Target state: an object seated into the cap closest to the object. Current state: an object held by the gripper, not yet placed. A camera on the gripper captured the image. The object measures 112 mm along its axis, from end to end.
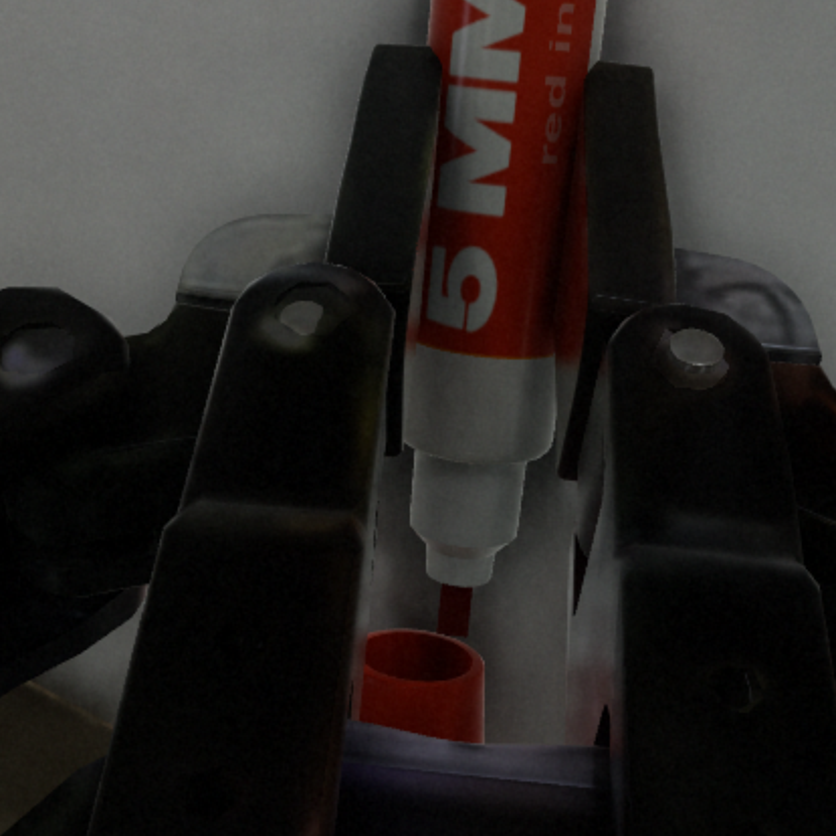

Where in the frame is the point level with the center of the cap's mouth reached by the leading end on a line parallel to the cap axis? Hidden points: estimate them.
(448, 667)
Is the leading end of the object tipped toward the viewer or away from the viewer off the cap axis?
away
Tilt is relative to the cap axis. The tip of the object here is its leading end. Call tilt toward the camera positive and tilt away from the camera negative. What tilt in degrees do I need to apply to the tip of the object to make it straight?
+1.7°
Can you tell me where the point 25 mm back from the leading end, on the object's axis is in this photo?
(477, 395)
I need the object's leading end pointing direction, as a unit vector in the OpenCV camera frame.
[-0.10, 0.99, 0.11]
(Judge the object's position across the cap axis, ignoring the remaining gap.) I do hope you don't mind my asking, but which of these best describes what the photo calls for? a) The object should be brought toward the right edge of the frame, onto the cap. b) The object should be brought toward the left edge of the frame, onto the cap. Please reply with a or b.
b
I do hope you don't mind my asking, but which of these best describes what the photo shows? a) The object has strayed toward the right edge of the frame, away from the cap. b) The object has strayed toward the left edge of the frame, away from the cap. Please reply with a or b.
a
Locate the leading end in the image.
(452, 629)
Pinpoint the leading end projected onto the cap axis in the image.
(419, 618)
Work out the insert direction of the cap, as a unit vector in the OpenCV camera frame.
[-0.10, 0.99, 0.08]
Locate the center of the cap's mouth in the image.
(415, 656)
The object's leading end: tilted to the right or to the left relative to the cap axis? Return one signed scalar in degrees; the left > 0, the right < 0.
0.0
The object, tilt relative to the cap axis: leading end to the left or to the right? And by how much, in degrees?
0.0°
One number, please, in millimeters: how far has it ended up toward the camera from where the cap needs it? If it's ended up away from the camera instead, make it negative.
+1.8 mm
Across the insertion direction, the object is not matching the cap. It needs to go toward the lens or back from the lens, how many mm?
Back from the lens, 1.8 mm.
